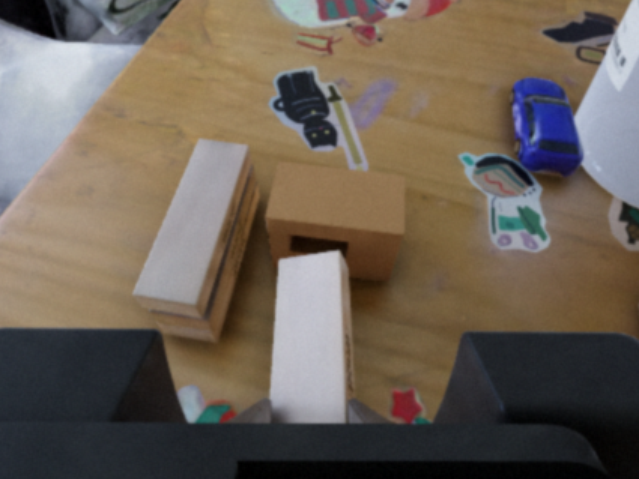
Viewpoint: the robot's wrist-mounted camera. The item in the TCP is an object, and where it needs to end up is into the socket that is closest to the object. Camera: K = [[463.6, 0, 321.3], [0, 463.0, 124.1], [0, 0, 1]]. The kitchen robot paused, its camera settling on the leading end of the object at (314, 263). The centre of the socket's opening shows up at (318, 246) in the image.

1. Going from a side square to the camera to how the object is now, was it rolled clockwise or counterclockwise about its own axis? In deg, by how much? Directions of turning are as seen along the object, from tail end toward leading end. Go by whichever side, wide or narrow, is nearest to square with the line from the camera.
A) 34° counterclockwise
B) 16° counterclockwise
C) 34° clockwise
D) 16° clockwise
B
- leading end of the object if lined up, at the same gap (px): (313, 277)
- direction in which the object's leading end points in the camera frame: [-0.01, -0.69, 0.72]
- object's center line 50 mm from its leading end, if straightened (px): (292, 409)
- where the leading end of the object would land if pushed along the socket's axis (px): (318, 231)
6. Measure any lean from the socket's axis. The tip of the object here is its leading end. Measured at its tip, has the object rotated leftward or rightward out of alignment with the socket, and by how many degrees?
Leftward, 7°
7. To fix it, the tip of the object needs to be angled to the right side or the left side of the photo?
It needs to be angled to the right side.
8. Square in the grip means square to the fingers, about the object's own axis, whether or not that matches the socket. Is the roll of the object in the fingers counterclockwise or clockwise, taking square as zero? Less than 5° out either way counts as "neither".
counterclockwise
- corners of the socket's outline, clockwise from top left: (287, 234), (348, 242), (346, 258), (289, 251)
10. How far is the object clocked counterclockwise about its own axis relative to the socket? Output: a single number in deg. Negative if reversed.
17
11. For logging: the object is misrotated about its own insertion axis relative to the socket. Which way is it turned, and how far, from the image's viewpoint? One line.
counterclockwise 17 degrees
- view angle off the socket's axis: 64°
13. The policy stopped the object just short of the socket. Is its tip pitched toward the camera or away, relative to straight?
Its tip is pitched away from the camera.
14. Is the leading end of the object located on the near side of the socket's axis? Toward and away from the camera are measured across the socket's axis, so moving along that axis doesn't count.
yes
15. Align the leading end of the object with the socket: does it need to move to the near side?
no
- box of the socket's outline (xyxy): [287, 234, 348, 258]
